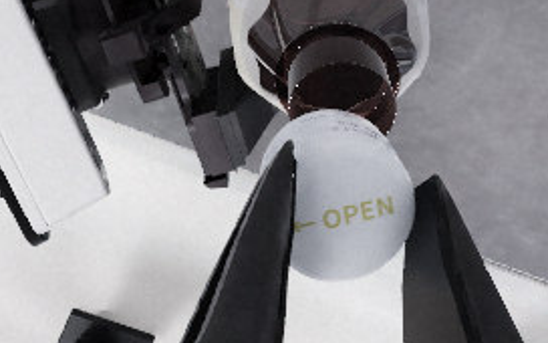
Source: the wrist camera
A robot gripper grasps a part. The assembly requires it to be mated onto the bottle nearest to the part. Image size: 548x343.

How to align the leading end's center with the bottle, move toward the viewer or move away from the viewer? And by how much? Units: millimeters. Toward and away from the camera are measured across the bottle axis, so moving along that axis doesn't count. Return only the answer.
10.8 mm toward

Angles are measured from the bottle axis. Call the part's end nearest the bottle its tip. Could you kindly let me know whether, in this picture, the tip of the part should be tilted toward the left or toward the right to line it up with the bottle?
The tip should be tilted toward the right.

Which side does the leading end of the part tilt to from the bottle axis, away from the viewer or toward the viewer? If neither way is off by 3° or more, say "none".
away
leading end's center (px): (327, 174)
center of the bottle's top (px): (342, 111)
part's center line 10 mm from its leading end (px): (336, 199)
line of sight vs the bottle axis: 34°
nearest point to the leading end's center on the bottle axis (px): (345, 129)
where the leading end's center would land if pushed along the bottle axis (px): (325, 153)
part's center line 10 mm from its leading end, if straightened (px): (331, 207)
